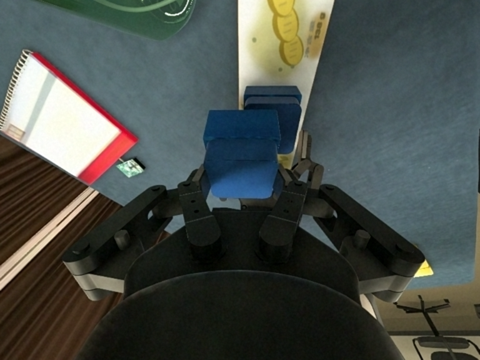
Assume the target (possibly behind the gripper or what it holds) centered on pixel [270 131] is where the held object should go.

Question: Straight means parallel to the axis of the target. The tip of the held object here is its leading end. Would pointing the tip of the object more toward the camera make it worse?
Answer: Yes

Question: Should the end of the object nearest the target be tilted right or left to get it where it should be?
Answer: right

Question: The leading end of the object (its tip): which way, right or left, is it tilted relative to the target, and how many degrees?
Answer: Left, 4°

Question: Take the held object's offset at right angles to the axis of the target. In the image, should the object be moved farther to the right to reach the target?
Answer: Yes

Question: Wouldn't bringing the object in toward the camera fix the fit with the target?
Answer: Yes

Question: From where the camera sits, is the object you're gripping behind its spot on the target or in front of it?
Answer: Behind

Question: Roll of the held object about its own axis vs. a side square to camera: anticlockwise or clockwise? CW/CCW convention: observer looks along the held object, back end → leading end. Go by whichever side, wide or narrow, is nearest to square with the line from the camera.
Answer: anticlockwise

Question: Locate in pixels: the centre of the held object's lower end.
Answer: [242, 136]

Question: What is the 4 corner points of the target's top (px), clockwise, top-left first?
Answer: [243, 103], [303, 103], [292, 154], [243, 153]

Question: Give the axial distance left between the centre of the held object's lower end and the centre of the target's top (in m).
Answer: 0.0108

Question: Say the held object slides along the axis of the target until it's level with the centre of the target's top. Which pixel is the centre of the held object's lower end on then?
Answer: [243, 131]
